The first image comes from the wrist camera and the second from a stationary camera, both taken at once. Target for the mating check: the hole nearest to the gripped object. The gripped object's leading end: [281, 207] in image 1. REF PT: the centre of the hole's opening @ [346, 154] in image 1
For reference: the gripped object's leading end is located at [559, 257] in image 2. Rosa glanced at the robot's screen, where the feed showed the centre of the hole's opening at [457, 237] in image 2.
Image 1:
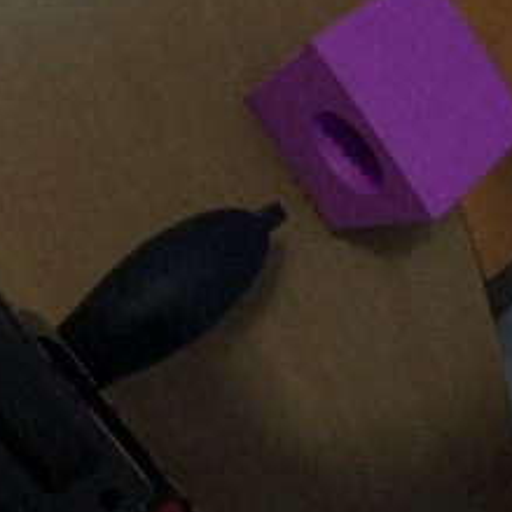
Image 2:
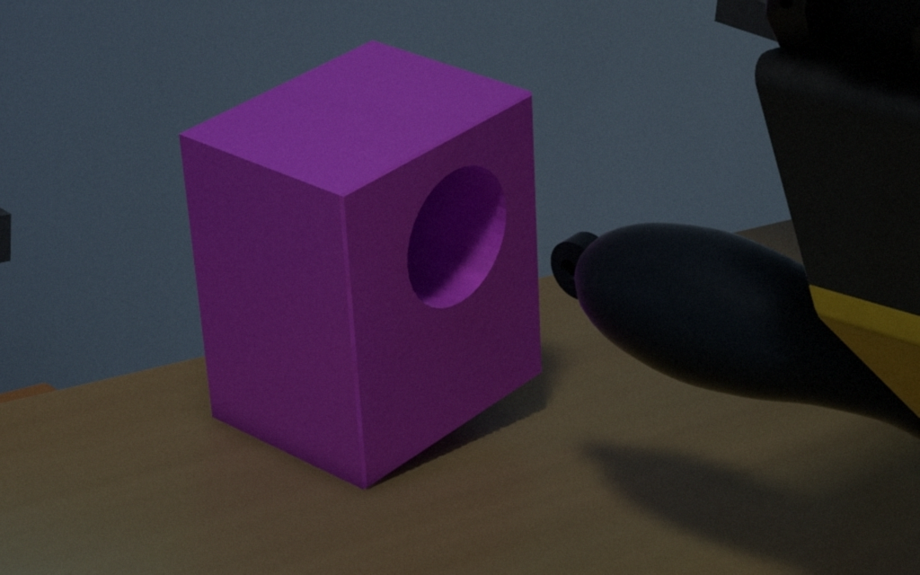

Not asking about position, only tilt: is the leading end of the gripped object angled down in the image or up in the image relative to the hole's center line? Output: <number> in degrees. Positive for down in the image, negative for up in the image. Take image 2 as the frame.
2

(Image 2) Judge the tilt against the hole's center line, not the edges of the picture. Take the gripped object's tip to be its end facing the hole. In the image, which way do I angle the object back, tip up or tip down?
Tip up

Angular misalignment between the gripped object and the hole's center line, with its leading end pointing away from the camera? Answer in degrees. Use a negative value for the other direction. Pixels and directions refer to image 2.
2

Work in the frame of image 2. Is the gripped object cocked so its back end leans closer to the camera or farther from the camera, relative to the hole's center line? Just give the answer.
closer

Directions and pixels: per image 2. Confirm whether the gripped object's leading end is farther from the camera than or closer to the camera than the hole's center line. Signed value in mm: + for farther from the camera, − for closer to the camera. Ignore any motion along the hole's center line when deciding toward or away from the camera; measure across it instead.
-3.1

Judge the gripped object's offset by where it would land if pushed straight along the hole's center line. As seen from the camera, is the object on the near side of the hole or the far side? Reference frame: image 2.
near

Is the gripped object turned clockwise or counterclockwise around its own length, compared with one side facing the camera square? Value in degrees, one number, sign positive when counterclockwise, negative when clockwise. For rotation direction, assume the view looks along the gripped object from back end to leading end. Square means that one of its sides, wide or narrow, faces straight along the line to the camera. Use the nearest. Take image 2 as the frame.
35
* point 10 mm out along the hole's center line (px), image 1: [321, 175]
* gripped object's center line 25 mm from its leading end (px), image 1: [206, 264]
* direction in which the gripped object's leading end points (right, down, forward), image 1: [0.80, -0.57, 0.20]
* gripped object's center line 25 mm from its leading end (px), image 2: [663, 293]
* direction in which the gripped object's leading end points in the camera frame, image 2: [-0.74, -0.26, 0.62]
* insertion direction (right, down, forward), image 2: [-0.75, -0.30, 0.59]
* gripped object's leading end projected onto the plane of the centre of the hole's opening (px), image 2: [454, 218]
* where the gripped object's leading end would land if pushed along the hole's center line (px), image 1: [352, 150]
